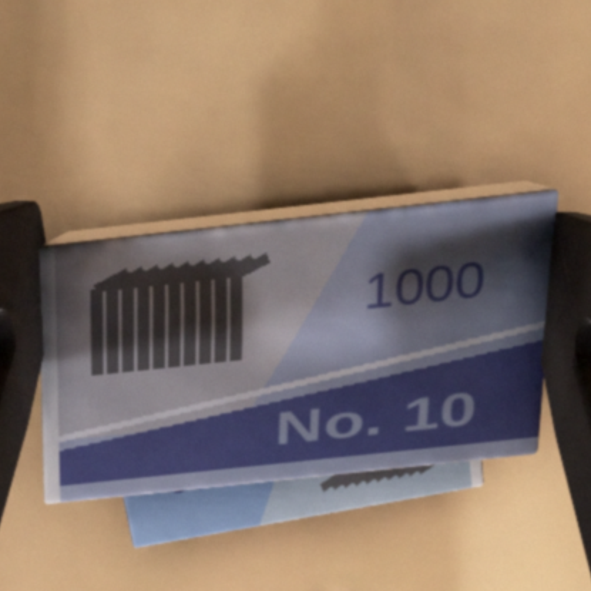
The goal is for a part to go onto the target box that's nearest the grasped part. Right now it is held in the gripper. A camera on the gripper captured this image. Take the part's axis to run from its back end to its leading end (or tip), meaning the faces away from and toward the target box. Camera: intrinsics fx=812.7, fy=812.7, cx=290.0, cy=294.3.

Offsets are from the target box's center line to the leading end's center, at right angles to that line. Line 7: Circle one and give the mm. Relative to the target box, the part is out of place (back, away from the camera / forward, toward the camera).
Forward, toward the camera, 14.3 mm
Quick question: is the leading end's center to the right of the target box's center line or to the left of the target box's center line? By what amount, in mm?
0.5 mm left
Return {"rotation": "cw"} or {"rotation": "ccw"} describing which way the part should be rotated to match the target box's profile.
{"rotation": "ccw"}
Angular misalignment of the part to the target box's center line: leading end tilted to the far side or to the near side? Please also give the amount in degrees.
1° to the far side
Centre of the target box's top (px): (292, 414)
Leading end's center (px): (290, 326)
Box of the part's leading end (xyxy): [65, 180, 524, 462]
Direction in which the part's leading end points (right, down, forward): [-0.01, -0.21, 0.98]
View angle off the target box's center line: 22°
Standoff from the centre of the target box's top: 4.0 mm
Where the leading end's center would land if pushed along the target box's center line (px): (290, 318)
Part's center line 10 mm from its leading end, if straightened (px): (289, 348)
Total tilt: 1°
